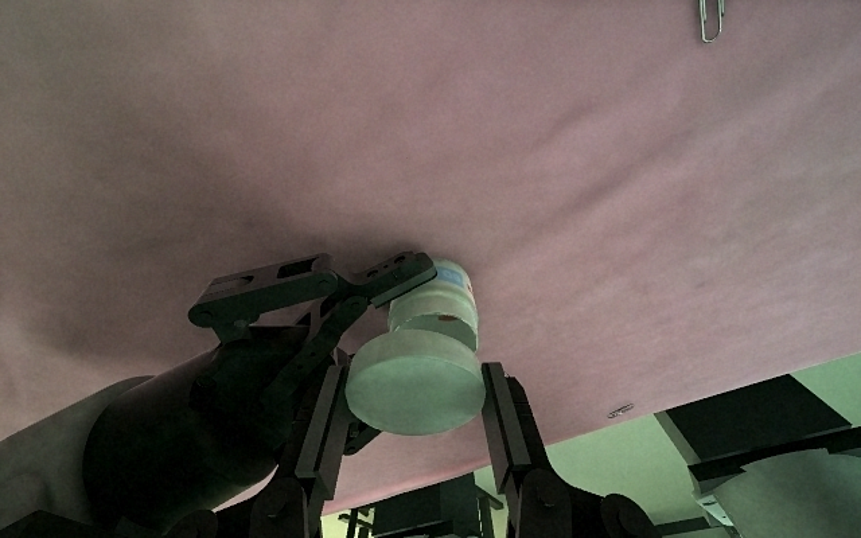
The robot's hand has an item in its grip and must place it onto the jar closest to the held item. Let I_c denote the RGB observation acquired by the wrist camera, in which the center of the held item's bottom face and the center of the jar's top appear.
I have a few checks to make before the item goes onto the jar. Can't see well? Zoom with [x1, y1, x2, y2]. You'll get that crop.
[310, 240, 560, 490]
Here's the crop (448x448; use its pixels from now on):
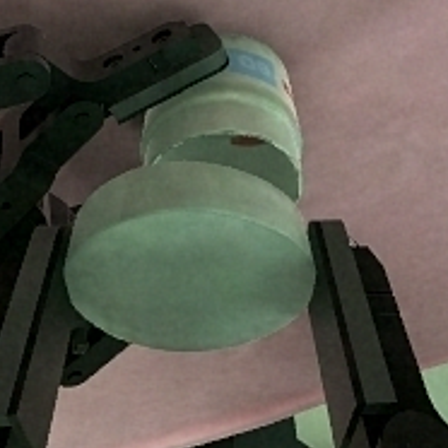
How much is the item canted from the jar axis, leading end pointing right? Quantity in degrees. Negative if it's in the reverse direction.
-0.5
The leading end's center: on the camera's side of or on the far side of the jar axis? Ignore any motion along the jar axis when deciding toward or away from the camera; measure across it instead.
Camera's side
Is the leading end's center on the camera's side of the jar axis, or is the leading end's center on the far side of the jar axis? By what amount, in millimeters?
Camera's side, 7.9 mm
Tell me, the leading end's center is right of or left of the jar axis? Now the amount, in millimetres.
Left, 8.0 mm
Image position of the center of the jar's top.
[221, 190]
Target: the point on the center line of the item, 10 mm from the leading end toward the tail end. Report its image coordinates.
[189, 277]
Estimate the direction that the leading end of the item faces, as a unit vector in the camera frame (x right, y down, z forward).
[-0.02, -0.56, 0.83]
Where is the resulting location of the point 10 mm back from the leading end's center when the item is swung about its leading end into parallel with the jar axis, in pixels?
[189, 277]
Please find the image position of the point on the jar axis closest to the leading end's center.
[223, 258]
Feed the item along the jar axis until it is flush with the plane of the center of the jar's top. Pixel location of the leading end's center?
[192, 170]
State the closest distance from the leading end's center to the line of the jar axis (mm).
11.2 mm
